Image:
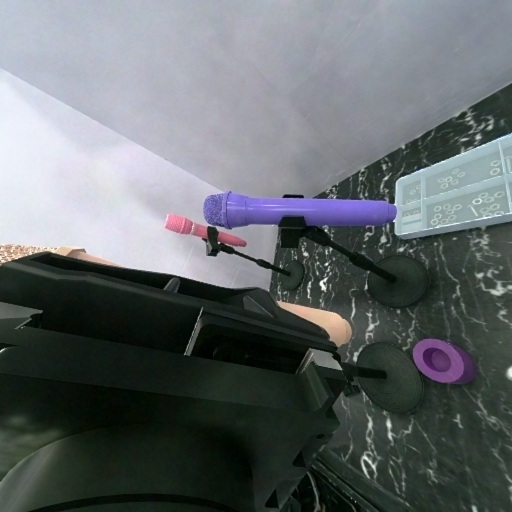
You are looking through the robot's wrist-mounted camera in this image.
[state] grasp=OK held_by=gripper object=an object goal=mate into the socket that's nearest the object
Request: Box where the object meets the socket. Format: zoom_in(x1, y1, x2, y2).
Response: zoom_in(260, 250, 470, 460)
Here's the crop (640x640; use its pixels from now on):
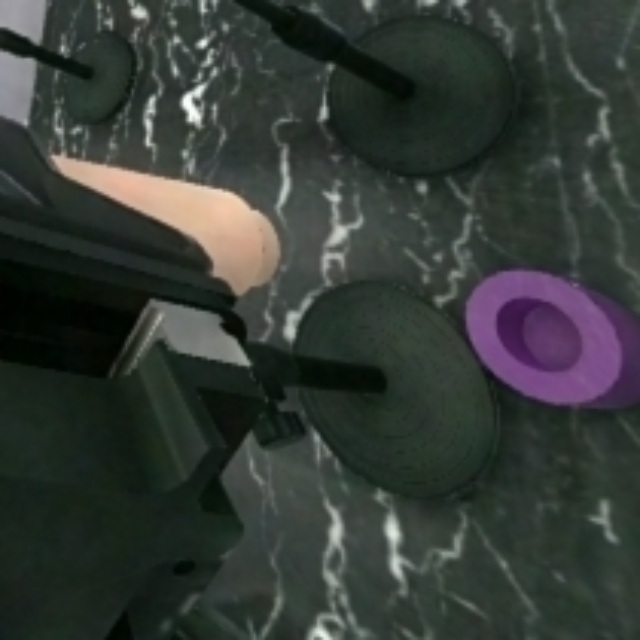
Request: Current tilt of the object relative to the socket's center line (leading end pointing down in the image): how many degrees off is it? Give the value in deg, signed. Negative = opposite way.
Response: -5.0
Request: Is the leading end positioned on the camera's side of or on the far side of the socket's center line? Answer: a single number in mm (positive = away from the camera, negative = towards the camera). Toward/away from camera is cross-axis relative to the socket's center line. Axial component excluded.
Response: 0.2
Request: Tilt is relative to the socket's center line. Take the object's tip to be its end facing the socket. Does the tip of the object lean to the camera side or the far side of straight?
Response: It leans to the camera side, by 6.8°.
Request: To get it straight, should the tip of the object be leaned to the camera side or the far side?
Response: Lean it 6.8° to the far side.
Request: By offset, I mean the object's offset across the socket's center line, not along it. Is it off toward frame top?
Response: Yes
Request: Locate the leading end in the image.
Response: [250, 246]
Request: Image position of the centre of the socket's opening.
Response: [536, 333]
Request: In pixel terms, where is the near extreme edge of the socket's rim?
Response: [582, 345]
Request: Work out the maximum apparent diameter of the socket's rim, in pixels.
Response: 94 px
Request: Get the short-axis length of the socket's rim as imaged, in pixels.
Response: 66 px
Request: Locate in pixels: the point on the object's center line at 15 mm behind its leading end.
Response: [213, 241]
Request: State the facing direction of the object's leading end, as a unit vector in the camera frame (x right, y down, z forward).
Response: [0.89, 0.24, 0.38]
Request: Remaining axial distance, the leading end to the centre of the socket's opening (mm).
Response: Hard to tell from this far: about 217 to 259 mm. A closer look would settle it.
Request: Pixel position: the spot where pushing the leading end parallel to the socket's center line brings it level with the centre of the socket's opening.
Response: [536, 323]
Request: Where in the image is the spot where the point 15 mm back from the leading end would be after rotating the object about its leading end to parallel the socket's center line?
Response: [218, 238]
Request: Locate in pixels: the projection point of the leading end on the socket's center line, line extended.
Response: [249, 263]
